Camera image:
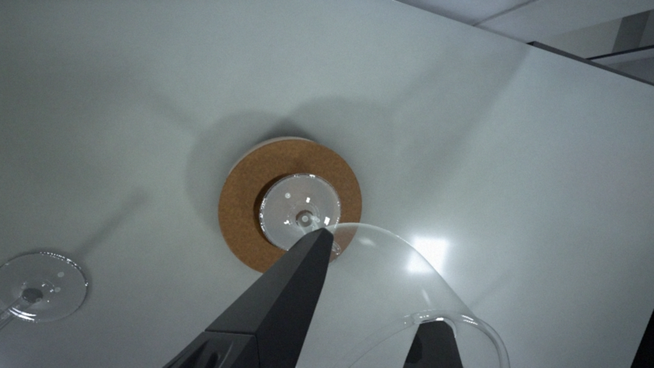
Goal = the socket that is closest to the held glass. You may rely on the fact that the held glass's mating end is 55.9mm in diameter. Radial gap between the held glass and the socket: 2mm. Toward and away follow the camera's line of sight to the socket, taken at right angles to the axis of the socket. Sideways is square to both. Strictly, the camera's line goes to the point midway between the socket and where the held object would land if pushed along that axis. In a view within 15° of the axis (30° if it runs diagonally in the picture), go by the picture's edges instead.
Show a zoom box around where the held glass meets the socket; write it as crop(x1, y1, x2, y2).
crop(130, 88, 410, 368)
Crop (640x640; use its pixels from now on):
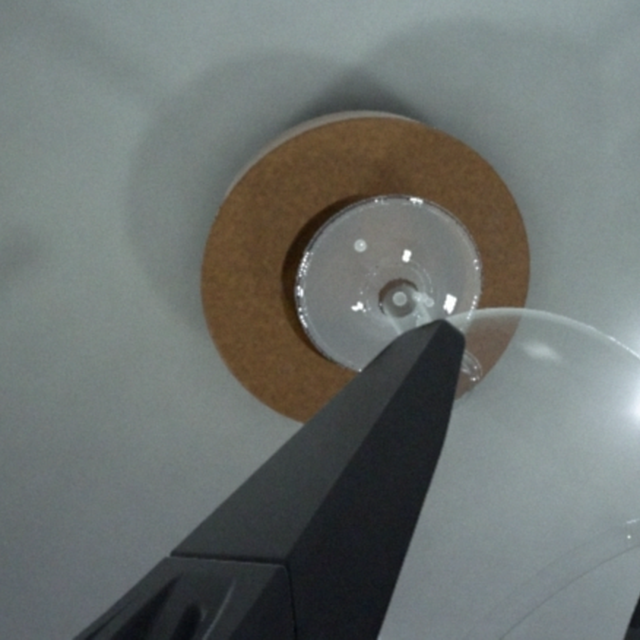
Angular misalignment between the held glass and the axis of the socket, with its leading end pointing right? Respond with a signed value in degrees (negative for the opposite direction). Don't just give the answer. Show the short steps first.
Leading end at (391, 286)
50 mm back along its center line: (429, 356)
If it were straight, that would be at (429, 357)
The difference has a component of 0.4 px right
At about 4.49 px/mm, that's 0.4 / 4.49 = 0.1 mm
Its back end leans asin(0.1 / 50) = 0° that way
Answer: 0
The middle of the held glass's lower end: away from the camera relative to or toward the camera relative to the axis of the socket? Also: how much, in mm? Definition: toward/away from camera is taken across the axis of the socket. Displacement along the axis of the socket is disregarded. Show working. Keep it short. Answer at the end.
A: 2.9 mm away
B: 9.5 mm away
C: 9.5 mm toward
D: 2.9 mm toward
Leading end at (391, 286), socket at (376, 283)
Gap along the axis ≈ 16.2 mm
Pushed straight in, it lands at (383, 270)
Its miss has a component of 8.6 px toward the camera
Scale that way ≈ 2.92 px/mm
Offset = 8.6 / 2.92 = 2.9 mm
Answer: D
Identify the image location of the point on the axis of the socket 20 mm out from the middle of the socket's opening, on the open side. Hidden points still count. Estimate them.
(386, 304)
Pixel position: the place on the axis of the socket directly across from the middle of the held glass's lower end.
(384, 300)
